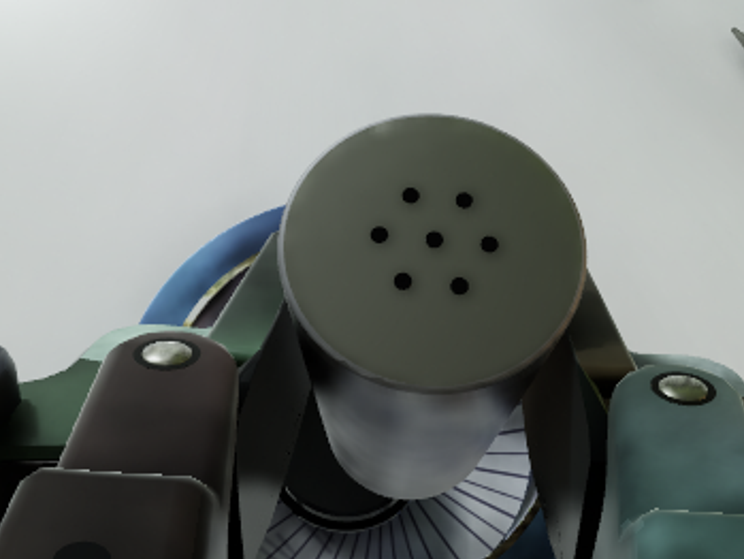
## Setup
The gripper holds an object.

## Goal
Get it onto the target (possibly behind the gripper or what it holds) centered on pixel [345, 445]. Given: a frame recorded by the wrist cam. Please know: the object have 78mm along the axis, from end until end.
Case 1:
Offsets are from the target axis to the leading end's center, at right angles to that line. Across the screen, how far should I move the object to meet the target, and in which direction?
12.1 mm to the left
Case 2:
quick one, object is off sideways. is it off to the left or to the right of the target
to the right
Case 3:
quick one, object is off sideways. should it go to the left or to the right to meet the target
to the left
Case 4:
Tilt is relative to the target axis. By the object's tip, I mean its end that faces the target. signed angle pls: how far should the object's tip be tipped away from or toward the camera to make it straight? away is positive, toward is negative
-4.9°
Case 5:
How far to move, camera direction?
2.7 mm toward the camera.
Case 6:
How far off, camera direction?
2.7 mm too far from the camera.
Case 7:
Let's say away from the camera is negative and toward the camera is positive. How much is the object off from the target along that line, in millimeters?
-2.7 mm
